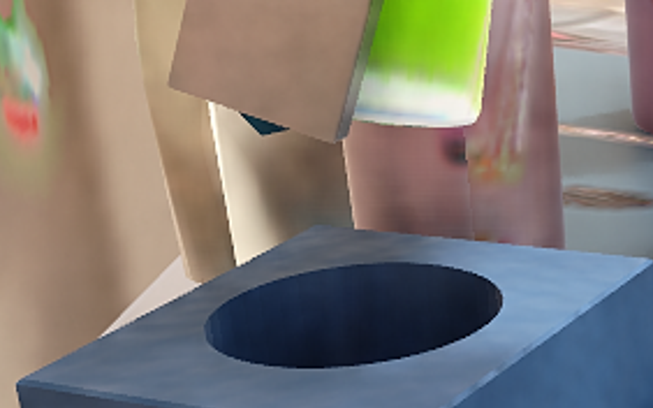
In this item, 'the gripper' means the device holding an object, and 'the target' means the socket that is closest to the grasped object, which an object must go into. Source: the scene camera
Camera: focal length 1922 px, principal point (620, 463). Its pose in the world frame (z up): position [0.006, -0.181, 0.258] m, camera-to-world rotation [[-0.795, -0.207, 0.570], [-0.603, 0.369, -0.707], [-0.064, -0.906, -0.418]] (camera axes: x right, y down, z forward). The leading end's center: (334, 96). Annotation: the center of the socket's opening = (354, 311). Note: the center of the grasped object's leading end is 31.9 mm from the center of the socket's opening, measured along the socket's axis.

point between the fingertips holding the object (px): (320, 88)
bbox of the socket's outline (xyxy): [204, 262, 502, 368]
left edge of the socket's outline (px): (203, 329)
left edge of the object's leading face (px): (185, 71)
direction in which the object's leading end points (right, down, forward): [-0.19, 0.94, 0.30]
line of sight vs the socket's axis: 71°
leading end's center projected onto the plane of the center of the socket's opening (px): (361, 311)
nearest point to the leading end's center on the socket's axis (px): (326, 96)
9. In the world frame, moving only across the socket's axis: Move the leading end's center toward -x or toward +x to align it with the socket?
+x
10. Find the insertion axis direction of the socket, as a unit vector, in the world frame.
[0.00, 0.00, -1.00]
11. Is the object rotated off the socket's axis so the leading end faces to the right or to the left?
left
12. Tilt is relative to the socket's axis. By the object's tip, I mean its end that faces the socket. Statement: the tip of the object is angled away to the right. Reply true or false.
false
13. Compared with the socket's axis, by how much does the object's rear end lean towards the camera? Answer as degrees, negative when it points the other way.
-5
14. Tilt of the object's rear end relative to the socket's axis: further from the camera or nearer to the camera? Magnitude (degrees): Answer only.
5° further
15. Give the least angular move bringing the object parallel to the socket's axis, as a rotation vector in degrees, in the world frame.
[-14, 7, 0]
